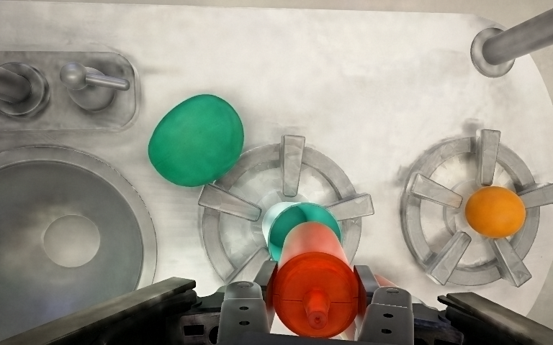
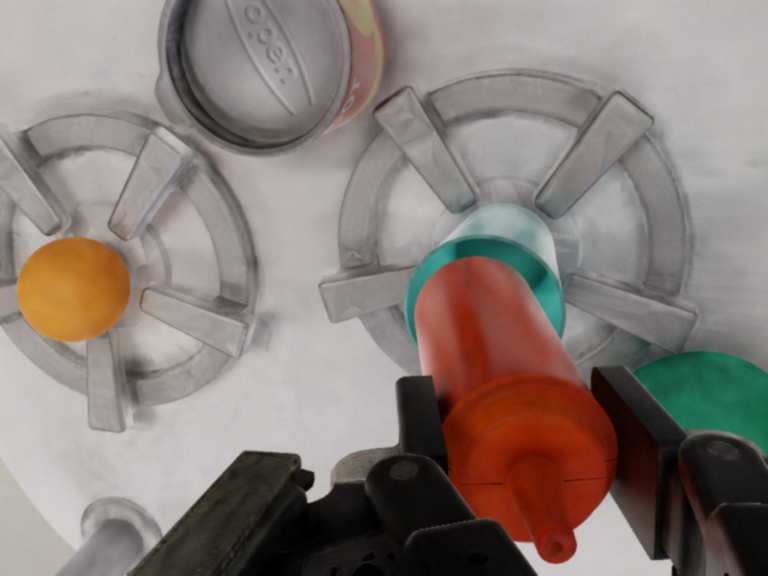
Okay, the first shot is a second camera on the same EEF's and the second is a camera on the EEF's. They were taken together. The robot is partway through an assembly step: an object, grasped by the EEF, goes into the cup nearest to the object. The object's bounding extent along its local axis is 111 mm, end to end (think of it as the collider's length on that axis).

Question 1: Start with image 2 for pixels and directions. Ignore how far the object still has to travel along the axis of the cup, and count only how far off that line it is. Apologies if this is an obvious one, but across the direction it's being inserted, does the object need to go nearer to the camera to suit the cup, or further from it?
further

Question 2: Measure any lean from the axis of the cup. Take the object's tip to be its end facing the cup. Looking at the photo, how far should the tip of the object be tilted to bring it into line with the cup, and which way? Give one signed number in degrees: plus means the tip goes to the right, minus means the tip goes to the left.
13°

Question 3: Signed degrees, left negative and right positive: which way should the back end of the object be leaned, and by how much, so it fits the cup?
-13°

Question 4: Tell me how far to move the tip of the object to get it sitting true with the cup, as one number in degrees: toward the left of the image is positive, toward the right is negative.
-13°

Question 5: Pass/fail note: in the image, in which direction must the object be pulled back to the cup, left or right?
Right

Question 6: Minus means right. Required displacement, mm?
-2.3 mm

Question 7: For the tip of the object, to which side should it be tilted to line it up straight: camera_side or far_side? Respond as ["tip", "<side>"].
["tip", "camera_side"]
